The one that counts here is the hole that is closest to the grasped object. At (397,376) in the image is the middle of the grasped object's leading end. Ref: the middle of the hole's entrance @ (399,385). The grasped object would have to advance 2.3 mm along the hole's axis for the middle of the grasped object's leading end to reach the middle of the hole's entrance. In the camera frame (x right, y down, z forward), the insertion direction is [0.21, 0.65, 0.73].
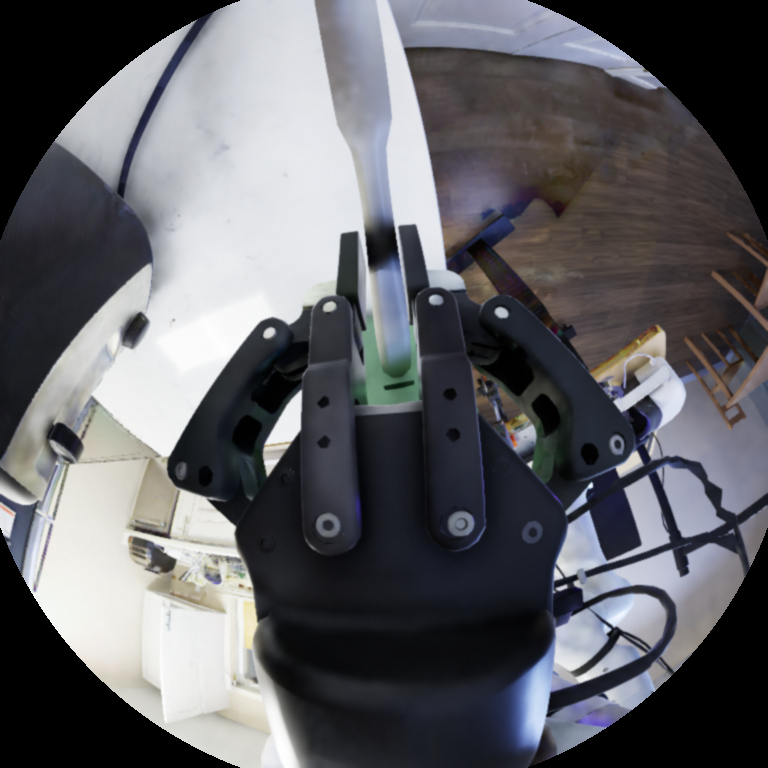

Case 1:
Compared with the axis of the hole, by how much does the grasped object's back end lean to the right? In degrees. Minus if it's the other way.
6

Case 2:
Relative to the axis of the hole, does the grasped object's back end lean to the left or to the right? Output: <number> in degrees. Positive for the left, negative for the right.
-6

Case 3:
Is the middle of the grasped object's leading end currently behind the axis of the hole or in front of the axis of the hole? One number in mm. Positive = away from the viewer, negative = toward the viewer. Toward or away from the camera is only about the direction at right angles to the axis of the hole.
5.5

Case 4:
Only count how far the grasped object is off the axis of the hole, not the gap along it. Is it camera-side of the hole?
No.

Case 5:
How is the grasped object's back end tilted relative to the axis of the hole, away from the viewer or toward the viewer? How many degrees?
Toward, 1 deg

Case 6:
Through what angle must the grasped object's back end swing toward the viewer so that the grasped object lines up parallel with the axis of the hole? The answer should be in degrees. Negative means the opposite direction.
-1

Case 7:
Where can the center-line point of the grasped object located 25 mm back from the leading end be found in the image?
(393,343)

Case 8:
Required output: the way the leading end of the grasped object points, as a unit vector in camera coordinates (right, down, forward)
[0.11, 0.66, 0.74]

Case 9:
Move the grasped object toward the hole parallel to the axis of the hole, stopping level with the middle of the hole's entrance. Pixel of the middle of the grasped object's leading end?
(398,378)

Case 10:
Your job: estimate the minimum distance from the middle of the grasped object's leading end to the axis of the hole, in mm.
5.5 mm
